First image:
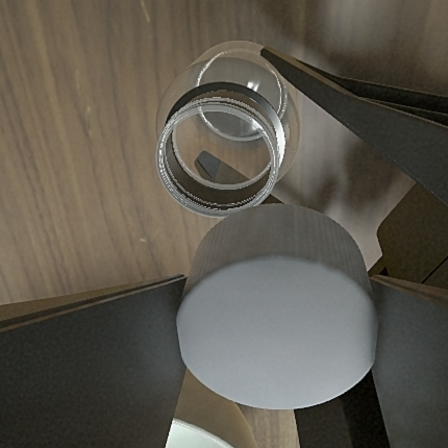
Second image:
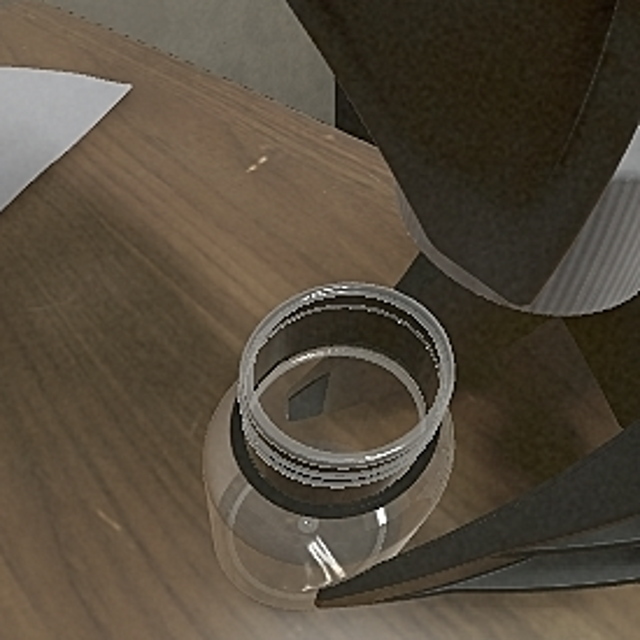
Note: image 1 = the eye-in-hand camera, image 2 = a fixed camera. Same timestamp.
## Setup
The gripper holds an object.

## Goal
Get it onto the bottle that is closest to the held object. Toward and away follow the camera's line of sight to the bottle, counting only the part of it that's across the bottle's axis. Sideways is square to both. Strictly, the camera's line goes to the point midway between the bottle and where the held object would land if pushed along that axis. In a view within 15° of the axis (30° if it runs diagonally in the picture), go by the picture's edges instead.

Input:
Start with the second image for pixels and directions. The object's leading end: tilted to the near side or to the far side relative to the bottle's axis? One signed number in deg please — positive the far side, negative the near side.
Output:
0
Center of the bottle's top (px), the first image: x=216, y=165
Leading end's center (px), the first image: x=281, y=279
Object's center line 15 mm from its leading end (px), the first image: x=281, y=331
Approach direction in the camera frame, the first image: [0.03, -0.43, 0.90]
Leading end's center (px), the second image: x=542, y=191
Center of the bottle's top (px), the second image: x=349, y=363
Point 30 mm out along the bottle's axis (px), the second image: x=374, y=213
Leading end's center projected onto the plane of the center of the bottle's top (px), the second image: x=488, y=341
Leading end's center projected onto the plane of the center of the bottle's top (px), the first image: x=281, y=213
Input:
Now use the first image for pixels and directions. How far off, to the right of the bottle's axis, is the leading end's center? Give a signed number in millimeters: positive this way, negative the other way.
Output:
19.0
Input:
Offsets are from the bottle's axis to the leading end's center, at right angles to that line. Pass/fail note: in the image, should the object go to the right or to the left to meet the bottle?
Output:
To the left
